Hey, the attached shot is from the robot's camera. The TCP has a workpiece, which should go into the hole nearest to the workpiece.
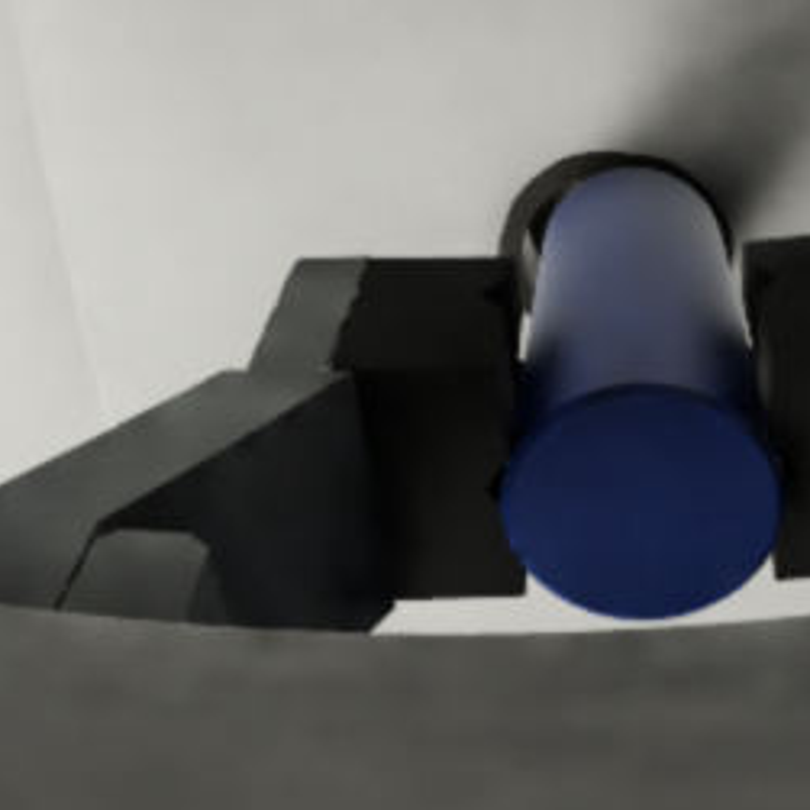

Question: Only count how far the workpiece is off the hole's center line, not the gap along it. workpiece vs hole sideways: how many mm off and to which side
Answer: 1.5 mm, right

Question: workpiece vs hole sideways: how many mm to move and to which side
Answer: 1.5 mm, left

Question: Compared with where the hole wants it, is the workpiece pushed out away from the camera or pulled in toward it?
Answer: Pulled in

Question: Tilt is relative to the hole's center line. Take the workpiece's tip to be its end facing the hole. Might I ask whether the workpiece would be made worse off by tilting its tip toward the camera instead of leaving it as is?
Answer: No
